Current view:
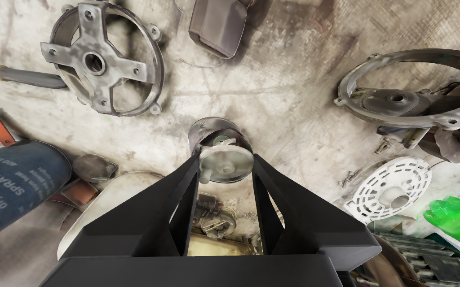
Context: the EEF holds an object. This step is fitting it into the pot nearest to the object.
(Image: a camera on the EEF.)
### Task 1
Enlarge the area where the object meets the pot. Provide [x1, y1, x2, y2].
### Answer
[130, 30, 320, 220]
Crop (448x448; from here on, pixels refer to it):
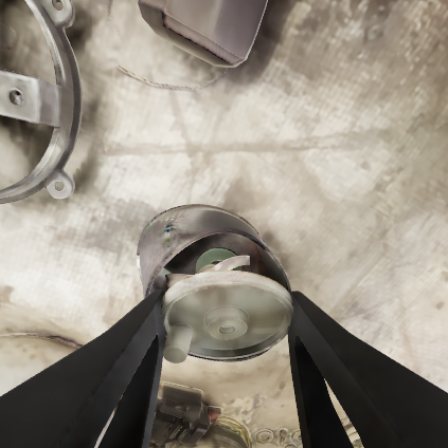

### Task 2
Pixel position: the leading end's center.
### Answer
[227, 311]

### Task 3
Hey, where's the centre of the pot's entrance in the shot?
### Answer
[222, 304]

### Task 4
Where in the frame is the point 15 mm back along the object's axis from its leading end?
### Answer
[228, 350]

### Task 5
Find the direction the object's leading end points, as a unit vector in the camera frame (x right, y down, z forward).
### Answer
[-0.04, -0.72, 0.69]

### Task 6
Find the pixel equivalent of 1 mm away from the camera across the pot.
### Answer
1.8

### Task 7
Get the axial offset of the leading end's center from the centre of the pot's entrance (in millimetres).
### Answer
40.1 mm

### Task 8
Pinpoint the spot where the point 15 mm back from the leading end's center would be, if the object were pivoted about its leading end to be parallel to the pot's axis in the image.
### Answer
[229, 339]

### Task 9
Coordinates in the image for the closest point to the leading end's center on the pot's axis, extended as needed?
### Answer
[226, 364]

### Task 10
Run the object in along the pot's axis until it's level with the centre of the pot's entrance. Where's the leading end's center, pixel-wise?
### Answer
[222, 258]

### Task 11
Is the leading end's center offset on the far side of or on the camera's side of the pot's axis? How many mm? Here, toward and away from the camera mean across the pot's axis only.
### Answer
camera's side, 23.8 mm

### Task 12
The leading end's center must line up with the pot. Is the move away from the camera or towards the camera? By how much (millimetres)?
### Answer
away, 23.8 mm

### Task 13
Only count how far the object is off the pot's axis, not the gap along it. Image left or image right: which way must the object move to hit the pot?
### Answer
Image left

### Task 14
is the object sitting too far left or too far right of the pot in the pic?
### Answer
too far right

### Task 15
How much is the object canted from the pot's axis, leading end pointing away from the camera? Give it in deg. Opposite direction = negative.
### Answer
-18

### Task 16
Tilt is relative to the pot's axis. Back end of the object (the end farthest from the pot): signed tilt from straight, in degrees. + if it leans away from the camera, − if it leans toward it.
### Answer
18°

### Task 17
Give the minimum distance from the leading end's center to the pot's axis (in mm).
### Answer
23.8 mm
